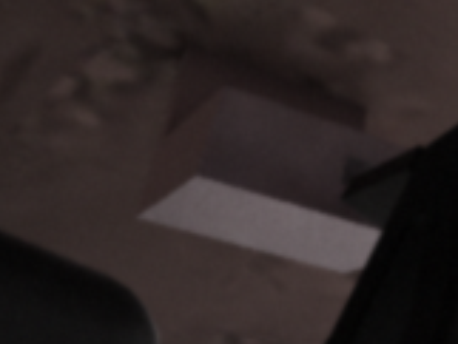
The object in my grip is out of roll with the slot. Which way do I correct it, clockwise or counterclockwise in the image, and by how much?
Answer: Counterclockwise, by 16.6°.

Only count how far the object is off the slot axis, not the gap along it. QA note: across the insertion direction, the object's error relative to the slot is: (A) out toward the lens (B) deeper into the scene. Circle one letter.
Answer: A

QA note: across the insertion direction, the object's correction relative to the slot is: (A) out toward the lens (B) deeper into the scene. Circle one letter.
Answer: B

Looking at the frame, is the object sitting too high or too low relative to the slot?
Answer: Too low

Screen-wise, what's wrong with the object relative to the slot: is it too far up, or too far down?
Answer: It's too far down on the screen.

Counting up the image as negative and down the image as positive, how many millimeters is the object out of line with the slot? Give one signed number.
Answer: +5.0 mm
